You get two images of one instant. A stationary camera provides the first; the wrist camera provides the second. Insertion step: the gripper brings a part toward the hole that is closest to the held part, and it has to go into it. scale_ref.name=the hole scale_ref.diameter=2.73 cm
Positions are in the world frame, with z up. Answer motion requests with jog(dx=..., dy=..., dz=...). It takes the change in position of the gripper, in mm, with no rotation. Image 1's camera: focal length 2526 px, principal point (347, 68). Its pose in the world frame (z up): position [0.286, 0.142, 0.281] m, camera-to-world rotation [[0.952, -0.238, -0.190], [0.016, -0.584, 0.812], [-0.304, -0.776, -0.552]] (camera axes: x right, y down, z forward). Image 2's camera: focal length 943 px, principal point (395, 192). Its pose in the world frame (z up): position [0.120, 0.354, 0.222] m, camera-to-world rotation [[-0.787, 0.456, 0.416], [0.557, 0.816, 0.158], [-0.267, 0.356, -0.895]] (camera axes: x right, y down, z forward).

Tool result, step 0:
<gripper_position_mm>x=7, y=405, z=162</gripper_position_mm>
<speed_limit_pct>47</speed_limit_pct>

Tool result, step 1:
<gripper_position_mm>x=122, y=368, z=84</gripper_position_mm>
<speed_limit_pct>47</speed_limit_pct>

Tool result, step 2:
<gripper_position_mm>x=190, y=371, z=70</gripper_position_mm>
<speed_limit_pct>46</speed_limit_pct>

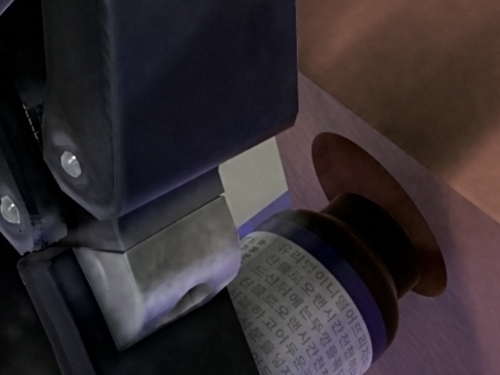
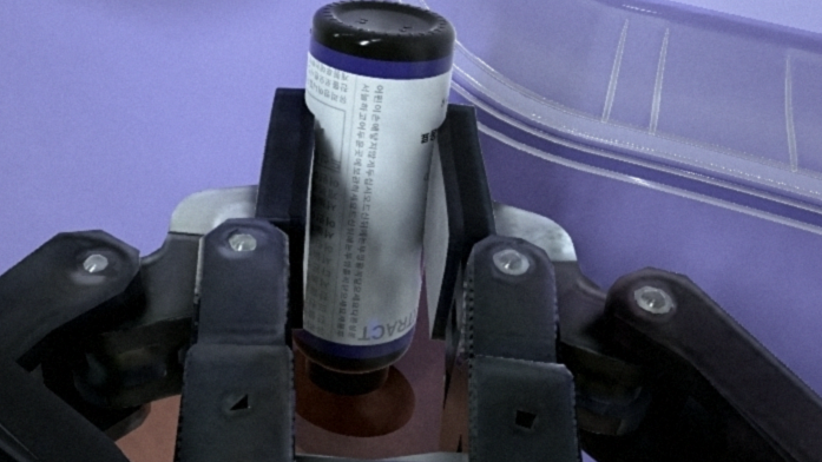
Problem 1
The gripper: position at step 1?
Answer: x=122, y=368, z=84
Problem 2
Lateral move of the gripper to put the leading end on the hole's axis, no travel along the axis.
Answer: jog(dx=-1, dy=1, dz=2)
